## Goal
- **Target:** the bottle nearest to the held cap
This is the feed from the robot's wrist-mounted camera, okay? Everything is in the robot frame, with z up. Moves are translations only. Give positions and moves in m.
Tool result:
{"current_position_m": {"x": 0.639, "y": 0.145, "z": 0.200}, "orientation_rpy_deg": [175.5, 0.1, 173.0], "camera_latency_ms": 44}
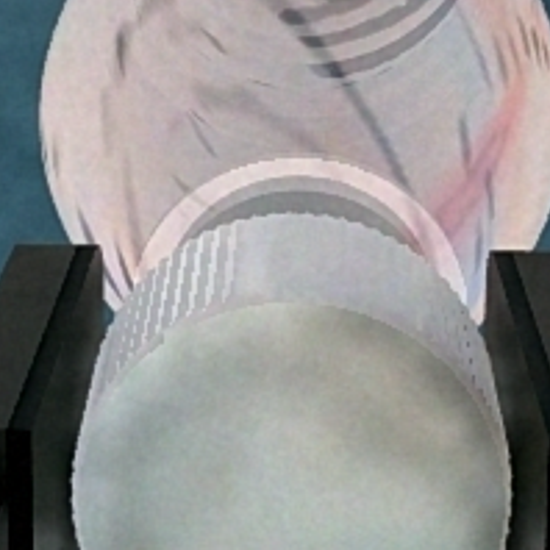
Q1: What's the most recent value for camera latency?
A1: 44 ms
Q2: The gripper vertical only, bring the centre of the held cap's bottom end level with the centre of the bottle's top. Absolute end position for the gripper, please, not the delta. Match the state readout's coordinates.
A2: {"x": 0.639, "y": 0.145, "z": 0.176}
